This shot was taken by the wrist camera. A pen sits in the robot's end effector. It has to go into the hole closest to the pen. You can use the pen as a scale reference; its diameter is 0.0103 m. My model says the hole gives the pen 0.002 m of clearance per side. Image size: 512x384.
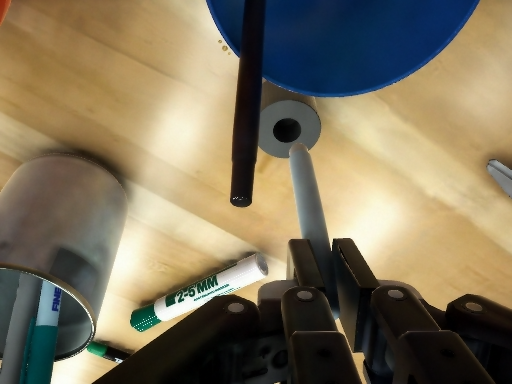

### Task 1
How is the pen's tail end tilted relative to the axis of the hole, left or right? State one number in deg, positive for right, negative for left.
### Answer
1
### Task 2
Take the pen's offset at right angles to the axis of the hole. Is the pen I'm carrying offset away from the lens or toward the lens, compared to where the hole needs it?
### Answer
It's offset toward the lens.
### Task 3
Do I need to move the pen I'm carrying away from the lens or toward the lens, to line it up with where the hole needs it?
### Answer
I need to move it away from the lens.
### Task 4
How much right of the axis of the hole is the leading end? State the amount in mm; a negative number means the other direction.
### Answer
3.9
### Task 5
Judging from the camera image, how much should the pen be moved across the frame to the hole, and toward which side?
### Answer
3.9 mm toward the left
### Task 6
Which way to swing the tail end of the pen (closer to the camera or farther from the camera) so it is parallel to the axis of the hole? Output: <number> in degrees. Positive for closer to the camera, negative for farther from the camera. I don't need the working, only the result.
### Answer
0
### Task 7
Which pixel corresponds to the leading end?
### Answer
(296, 142)
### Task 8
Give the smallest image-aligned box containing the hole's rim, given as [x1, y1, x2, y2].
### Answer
[272, 118, 301, 142]
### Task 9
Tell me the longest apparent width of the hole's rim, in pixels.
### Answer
28 px
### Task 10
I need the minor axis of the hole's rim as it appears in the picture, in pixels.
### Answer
24 px
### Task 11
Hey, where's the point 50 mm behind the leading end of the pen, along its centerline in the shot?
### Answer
(309, 209)
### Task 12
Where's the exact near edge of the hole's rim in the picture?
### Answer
(285, 118)
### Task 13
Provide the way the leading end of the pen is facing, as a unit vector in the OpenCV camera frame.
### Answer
[-0.03, -0.61, 0.79]
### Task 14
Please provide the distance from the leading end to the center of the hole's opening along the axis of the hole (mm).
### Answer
15.7 mm
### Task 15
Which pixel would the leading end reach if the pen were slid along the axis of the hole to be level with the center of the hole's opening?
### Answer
(294, 125)
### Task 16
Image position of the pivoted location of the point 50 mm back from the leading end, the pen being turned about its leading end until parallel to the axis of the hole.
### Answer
(307, 210)
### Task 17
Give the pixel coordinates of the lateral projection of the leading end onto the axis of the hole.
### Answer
(289, 147)
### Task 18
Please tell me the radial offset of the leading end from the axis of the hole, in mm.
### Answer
4.5 mm
